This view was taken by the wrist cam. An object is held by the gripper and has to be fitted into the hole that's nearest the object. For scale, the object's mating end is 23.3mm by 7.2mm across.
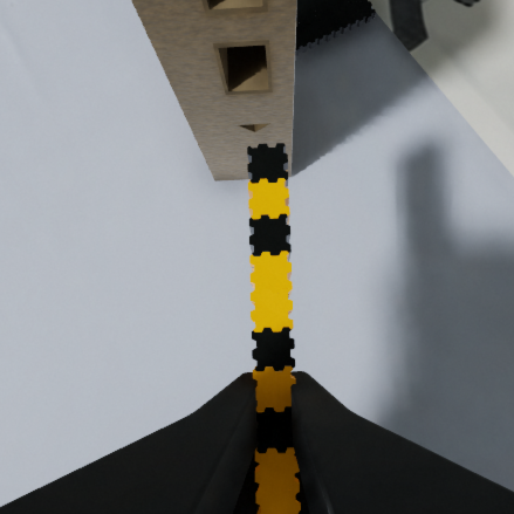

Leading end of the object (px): (266, 159)
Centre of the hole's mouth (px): (245, 70)
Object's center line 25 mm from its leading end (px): (270, 290)
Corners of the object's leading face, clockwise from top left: (246, 143), (285, 142), (283, 172), (250, 173)
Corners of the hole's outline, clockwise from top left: (217, 47), (265, 45), (268, 89), (228, 91)
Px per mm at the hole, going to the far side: 1.8
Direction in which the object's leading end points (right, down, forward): [-0.02, -0.98, 0.22]
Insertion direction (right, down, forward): [-0.04, -0.98, 0.21]
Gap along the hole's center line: 19.9 mm
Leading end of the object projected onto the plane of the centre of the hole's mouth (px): (262, 61)
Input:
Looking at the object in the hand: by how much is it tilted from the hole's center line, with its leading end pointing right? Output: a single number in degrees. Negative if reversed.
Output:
+1
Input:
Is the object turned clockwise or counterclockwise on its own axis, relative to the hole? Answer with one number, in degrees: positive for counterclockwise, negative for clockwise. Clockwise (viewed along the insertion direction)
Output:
-1
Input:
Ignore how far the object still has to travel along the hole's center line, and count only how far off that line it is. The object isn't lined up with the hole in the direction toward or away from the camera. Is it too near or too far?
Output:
Too near
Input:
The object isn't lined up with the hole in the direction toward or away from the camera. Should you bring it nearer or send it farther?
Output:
Farther
